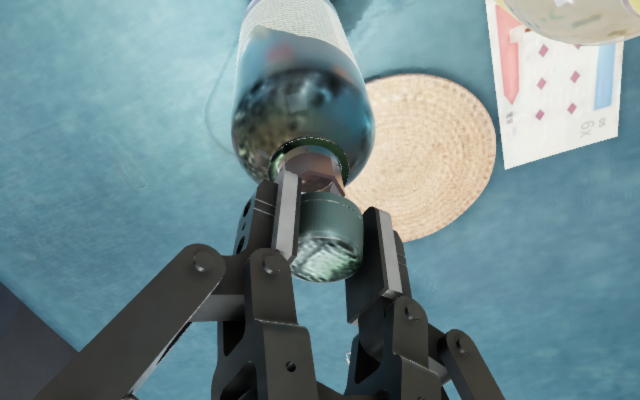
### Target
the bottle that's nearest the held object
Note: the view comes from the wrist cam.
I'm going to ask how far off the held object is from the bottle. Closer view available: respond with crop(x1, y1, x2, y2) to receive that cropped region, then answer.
crop(240, 150, 390, 300)
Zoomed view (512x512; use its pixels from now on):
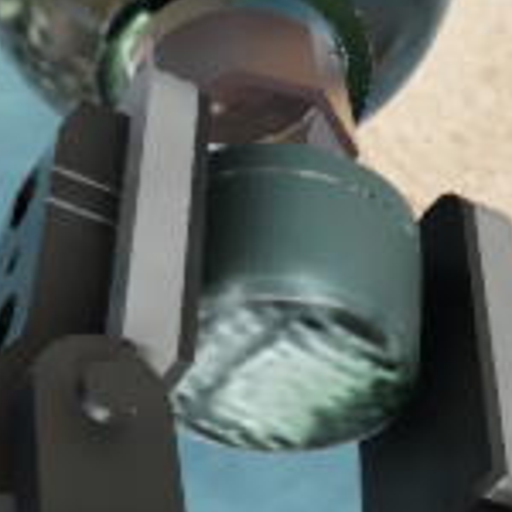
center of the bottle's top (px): (247, 165)
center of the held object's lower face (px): (279, 234)
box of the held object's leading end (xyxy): [140, 140, 420, 317]
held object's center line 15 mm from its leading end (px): (270, 352)
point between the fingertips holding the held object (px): (286, 239)
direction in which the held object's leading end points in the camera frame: [0.06, -0.75, 0.66]
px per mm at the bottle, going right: 9.4
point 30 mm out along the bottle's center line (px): (270, 354)
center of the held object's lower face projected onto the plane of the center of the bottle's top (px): (273, 190)
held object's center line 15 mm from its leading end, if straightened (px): (293, 329)
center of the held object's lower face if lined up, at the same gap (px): (252, 209)
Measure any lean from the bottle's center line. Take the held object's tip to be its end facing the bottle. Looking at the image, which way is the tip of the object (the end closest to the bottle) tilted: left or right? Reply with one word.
right
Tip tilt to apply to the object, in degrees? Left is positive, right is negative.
+9.7°
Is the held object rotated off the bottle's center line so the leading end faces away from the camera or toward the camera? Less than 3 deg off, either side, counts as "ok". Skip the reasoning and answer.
toward
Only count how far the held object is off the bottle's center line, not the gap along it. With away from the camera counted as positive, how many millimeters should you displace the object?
-3.7 mm
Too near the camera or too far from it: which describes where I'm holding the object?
Too far from it.
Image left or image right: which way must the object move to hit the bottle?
Image left
